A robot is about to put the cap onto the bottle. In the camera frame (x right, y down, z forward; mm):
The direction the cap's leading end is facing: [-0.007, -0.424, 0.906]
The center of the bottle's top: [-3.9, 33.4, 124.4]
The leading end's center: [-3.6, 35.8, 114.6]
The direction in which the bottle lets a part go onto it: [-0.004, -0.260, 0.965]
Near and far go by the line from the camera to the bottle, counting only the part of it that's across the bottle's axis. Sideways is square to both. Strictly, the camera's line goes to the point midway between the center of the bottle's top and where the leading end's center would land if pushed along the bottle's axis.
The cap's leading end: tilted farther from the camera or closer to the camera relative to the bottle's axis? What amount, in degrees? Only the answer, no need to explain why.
closer, 10.0°
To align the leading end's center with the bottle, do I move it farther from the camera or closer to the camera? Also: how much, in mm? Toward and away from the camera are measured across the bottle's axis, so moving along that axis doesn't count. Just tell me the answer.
farther, 0.2 mm
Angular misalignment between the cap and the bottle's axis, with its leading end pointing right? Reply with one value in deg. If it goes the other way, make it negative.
-0.7
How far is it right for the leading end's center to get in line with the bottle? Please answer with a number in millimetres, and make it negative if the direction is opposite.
-0.2
